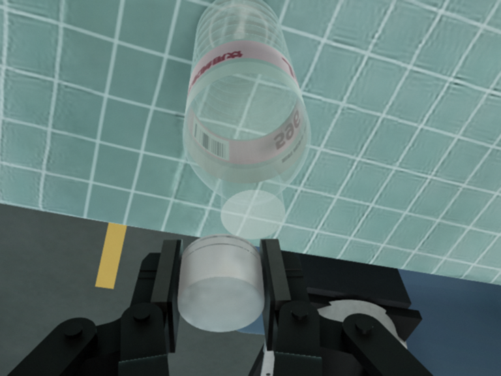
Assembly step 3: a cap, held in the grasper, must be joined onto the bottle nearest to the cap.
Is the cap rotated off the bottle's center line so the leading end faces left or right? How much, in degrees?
0°

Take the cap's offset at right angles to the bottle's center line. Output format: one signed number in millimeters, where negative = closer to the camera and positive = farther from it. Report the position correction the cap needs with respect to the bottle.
-9.0

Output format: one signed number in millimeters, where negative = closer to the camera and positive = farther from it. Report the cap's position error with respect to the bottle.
9.0
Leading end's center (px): x=221, y=262
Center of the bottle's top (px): x=253, y=215
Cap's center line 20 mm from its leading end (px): x=221, y=304
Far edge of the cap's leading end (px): x=223, y=289
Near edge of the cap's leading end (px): x=219, y=233
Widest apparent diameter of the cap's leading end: 80 px
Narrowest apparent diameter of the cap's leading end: 56 px
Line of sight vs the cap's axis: 46°
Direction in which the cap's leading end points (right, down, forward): [-0.05, -0.60, 0.80]
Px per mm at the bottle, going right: 2.5
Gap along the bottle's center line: 16.7 mm
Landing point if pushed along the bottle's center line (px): x=221, y=233
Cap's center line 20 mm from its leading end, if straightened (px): x=221, y=304
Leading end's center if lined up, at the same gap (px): x=255, y=244
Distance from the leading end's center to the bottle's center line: 16.0 mm
